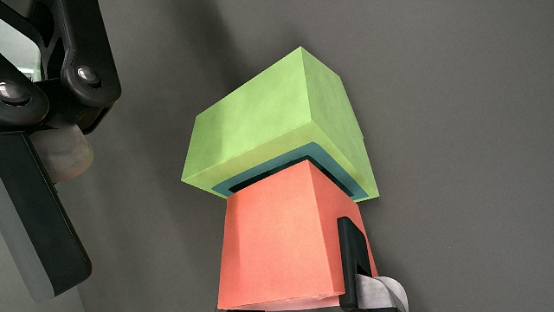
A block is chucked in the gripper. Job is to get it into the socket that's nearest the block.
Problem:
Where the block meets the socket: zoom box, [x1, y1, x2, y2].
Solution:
[170, 22, 460, 312]
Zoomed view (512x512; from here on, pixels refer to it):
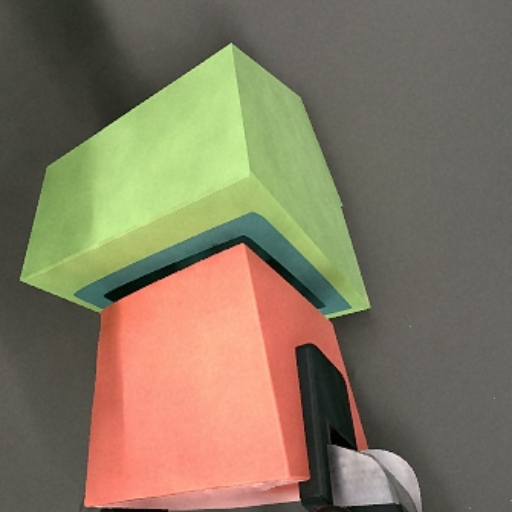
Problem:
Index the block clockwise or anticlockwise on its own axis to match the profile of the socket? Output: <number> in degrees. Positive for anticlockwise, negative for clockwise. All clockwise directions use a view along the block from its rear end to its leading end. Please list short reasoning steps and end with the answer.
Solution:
Across its leading end, its midline runs from (152, 338) to (295, 287)
Matched to the socket, that would run from (151, 337) to (296, 288)
So it's rolled about 1° anticlockwise
So: -1
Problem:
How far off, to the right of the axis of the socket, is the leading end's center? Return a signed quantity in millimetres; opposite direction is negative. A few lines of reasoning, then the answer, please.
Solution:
Leading end at (217, 315), socket at (216, 300)
Gap along the axis ≈ 7.7 mm
Pushed straight in, it lands at (215, 296)
Its miss has a component of 0.2 px to the left
Scale that way ≈ 2.66 px/mm
Offset = 0.2 / 2.66 = 0.1 mm
So: -0.1
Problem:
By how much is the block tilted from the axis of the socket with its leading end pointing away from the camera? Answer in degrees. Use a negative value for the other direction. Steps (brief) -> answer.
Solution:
If it were straight, the block would be seen about 68° from end-on
It's seen about 63° from end-on
Its rear end leans 68 - 63 = 5° nearer to the camera, so its leading end points further from the camera
So: 5
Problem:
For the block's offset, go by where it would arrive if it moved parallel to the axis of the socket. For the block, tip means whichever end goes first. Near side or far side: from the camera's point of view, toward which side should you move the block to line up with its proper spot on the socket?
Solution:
Far side
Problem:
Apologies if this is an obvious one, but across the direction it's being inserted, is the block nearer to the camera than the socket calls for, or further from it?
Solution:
nearer
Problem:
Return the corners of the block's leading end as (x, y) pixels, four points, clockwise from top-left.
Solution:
(90, 308), (244, 240), (333, 322), (200, 361)
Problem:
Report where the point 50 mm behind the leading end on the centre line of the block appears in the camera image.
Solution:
(228, 476)
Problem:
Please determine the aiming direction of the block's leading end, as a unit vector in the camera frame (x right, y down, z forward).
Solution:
[-0.02, -0.79, 0.62]
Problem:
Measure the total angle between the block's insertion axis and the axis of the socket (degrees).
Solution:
5°
